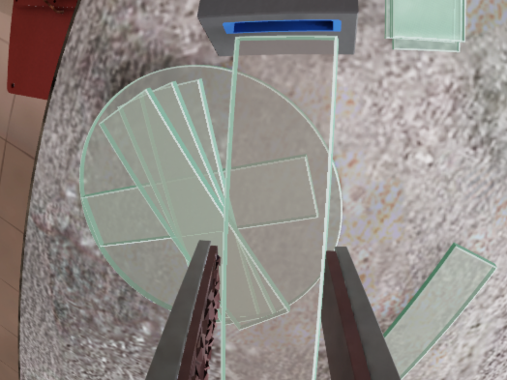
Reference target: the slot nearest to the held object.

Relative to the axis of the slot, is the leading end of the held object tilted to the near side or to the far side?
Near side
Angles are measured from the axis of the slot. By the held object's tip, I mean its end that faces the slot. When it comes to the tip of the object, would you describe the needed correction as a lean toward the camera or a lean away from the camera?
Away
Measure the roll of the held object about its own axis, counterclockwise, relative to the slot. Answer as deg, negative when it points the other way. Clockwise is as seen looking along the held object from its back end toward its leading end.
5
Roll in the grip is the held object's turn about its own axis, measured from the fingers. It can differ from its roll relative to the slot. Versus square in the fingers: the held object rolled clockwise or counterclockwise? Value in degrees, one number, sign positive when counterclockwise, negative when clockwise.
15
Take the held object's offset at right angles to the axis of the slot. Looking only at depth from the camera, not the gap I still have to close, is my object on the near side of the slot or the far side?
It's on the near side.
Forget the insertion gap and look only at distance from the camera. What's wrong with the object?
Too close to the camera.
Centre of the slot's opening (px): (281, 26)
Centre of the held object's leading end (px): (286, 37)
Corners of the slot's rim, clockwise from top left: (229, 23), (333, 20), (333, 30), (233, 32)
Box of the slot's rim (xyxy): [229, 20, 333, 32]
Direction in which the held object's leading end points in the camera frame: [0.06, -1.00, -0.04]
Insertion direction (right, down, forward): [0.04, -0.98, 0.20]
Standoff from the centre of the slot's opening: 5.1 mm
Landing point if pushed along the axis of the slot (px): (286, 22)
